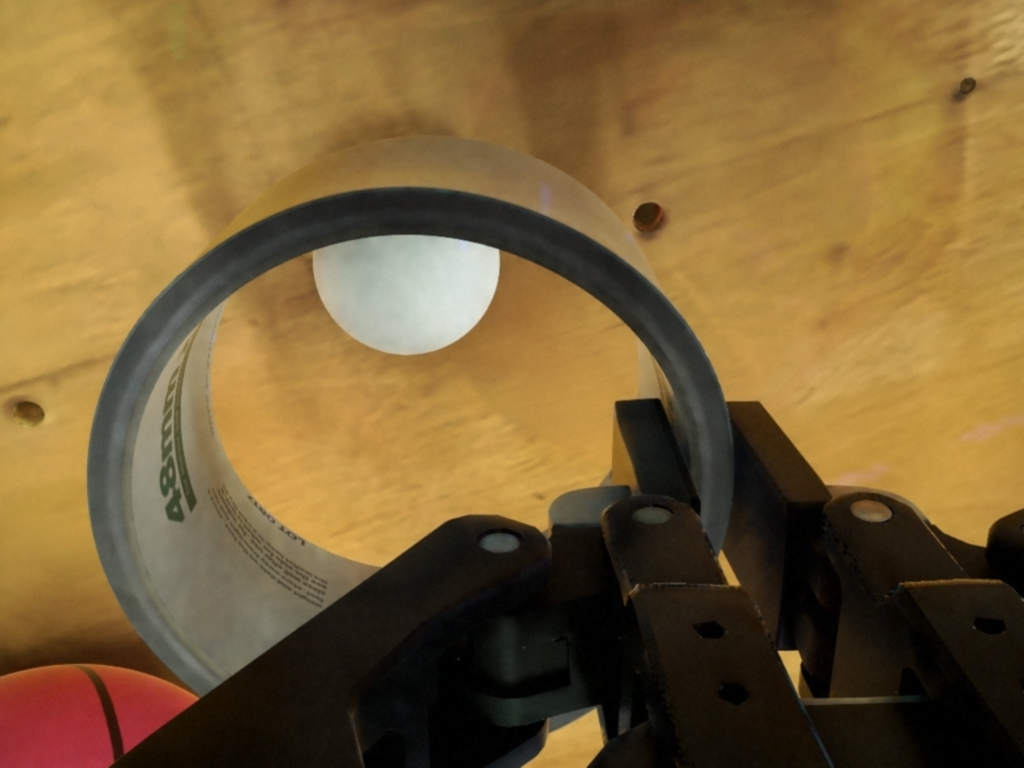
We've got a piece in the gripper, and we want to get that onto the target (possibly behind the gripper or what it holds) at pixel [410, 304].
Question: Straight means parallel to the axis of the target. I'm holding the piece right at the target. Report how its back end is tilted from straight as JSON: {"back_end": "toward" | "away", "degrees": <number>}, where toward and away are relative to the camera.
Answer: {"back_end": "toward", "degrees": 12}

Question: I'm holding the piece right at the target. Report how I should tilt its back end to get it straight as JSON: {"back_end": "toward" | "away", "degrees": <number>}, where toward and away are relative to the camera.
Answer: {"back_end": "away", "degrees": 12}

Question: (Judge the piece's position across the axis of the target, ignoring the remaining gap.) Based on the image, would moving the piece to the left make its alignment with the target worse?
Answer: No

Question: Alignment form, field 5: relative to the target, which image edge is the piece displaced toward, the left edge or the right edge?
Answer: Right edge

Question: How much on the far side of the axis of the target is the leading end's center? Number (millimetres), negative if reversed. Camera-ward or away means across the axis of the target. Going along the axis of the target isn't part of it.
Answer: 3

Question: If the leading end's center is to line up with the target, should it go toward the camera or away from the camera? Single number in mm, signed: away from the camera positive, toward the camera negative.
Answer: -3

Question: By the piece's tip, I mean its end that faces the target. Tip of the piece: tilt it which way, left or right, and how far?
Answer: 5° to the left

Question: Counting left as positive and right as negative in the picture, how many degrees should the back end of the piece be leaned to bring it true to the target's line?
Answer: -5°

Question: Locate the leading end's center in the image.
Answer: (422, 381)

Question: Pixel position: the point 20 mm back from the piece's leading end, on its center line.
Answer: (416, 423)

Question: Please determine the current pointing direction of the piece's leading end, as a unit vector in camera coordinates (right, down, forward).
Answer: [-0.03, -0.35, 0.94]

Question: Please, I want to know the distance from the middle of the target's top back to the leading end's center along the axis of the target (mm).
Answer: 24

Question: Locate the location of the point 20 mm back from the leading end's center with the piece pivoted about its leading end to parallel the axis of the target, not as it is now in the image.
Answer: (428, 444)

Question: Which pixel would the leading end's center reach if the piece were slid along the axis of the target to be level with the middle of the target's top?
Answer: (416, 318)

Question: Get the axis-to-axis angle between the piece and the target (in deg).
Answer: 13
